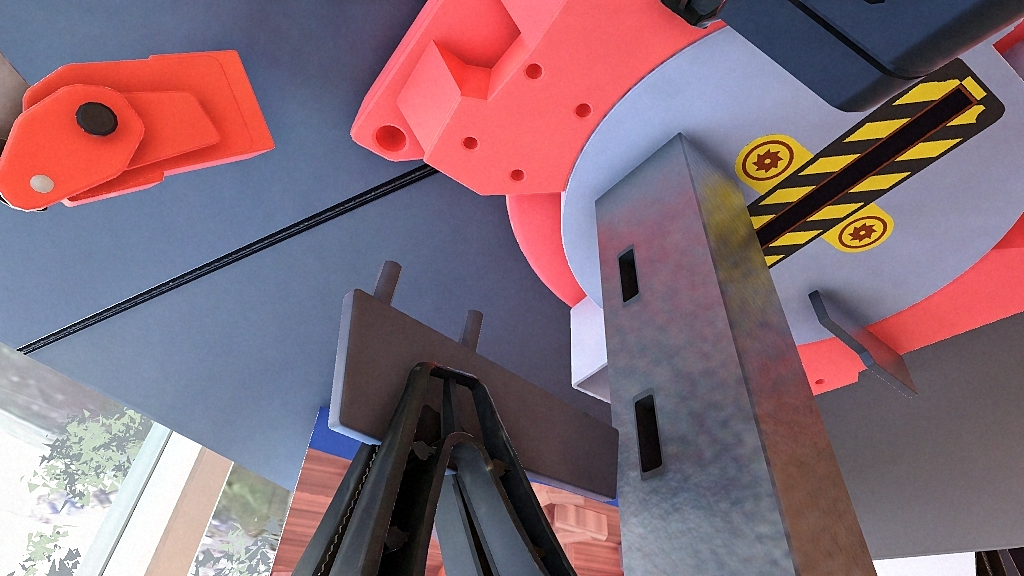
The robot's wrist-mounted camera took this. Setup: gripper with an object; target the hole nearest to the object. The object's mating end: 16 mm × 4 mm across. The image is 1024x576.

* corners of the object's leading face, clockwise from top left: x=606, y=432, x=620, y=429, x=618, y=501, x=603, y=503
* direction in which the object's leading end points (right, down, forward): [0.74, 0.46, 0.49]
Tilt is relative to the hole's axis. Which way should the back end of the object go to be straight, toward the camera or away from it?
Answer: Away from the camera, by 3°.
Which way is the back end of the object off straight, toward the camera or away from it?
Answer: Toward the camera, by 3°.
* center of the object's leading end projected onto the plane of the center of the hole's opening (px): x=631, y=474
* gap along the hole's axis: 6.0 mm
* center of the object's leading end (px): x=612, y=465
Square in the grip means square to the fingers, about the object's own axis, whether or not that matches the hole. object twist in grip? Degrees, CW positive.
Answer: +10°
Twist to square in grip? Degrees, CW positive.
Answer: -10°
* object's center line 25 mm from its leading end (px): x=526, y=425
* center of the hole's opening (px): x=647, y=432
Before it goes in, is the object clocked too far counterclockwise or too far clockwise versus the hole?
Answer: clockwise
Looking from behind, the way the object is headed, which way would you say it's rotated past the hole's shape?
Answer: Clockwise.
